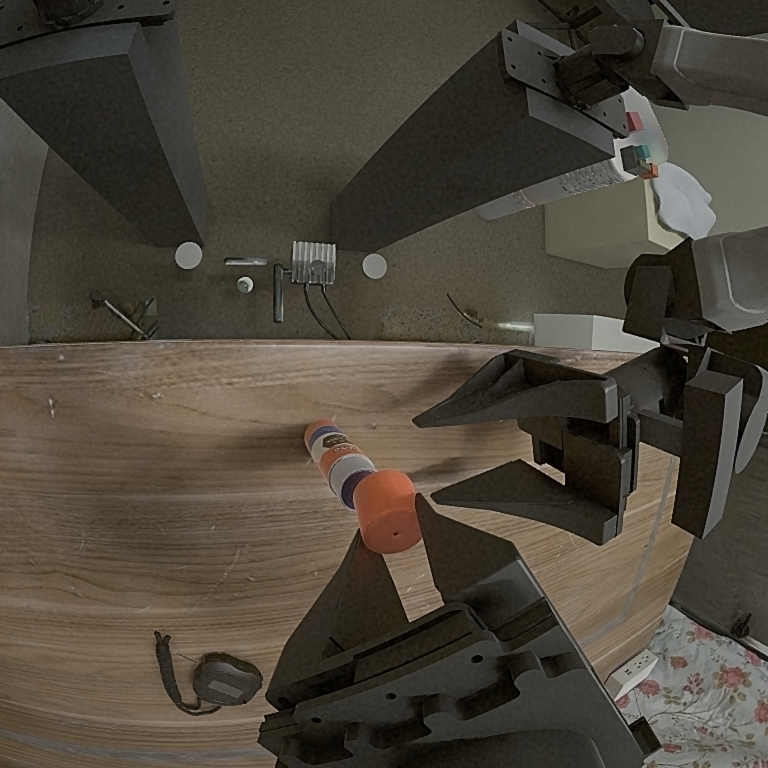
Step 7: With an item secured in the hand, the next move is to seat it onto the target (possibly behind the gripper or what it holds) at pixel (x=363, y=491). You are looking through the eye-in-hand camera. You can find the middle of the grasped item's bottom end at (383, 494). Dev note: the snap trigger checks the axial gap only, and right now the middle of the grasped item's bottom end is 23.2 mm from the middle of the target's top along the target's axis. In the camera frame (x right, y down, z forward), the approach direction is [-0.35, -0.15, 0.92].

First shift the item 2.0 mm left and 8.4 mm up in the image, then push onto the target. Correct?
Not yet. That move goes the wrong way. Swing the item's back end 8° right and 16° up in the image, pivoting on its leading end. Shift the item 2.0 mm left and 8.4 mm down in the image. Then slide it straight on.

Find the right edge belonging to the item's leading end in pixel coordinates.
(412, 492)

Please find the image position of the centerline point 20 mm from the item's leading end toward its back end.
(393, 525)

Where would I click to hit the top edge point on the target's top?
(362, 468)

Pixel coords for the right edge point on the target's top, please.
(386, 487)

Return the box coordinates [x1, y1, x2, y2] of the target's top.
[339, 468, 386, 512]

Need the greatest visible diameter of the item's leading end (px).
61 px

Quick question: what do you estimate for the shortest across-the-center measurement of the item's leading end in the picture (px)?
45 px

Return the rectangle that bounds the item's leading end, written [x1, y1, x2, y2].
[352, 469, 413, 516]

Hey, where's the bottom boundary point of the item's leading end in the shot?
(381, 516)

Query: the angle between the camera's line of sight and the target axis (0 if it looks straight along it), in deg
30°

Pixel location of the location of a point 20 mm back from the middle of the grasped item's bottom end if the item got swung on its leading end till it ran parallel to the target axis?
(401, 514)

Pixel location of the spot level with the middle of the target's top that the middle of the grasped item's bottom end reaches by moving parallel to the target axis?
(366, 475)

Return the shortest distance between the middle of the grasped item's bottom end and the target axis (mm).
8.6 mm
